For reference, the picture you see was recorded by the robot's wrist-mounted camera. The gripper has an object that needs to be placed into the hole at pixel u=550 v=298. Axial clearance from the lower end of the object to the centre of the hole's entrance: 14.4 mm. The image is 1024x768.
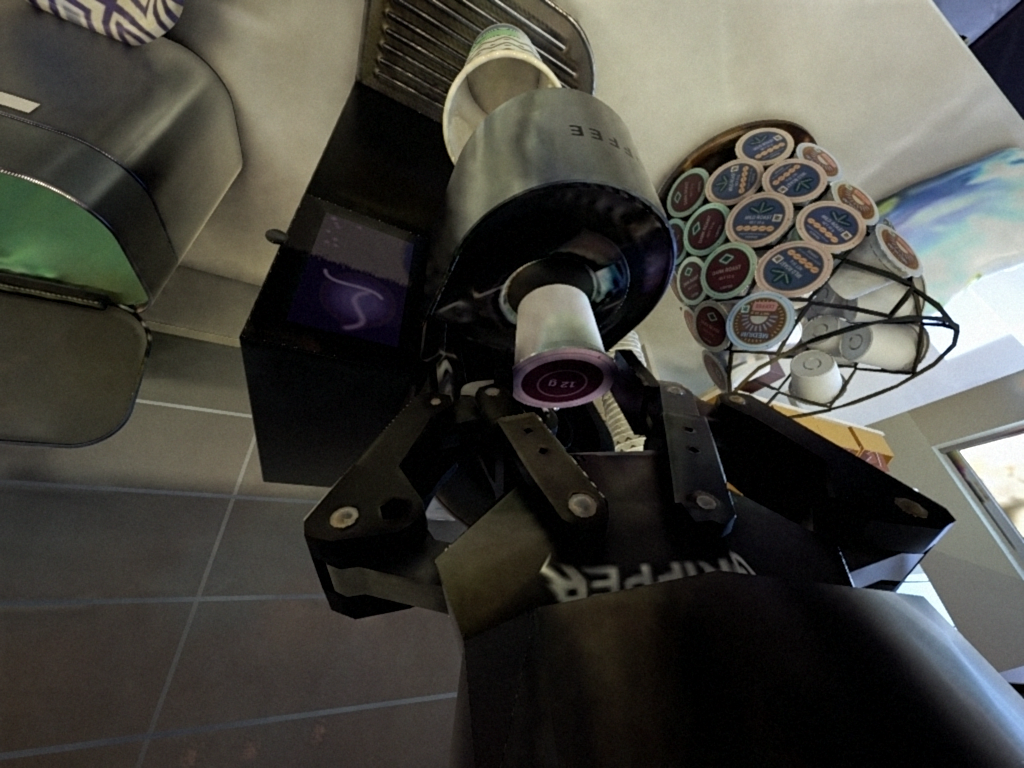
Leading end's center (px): (553, 310)
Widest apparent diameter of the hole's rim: 100 px
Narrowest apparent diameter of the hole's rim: 71 px
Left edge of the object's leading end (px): (517, 315)
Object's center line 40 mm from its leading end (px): (561, 375)
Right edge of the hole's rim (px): (601, 289)
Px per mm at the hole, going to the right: 1.8
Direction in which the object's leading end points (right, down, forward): [-0.03, -0.85, 0.52]
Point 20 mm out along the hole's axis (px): (554, 325)
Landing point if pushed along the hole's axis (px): (550, 290)

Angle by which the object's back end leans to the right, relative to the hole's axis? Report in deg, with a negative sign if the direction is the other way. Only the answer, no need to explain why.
-0.6

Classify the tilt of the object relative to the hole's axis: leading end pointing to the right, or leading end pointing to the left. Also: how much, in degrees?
Right, 0.6 degrees

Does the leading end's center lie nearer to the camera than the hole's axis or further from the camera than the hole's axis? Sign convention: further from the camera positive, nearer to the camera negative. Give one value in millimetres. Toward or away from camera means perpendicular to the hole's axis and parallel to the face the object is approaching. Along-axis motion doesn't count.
-5.8

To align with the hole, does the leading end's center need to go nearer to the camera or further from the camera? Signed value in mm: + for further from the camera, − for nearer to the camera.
5.8
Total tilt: 0.8 degrees
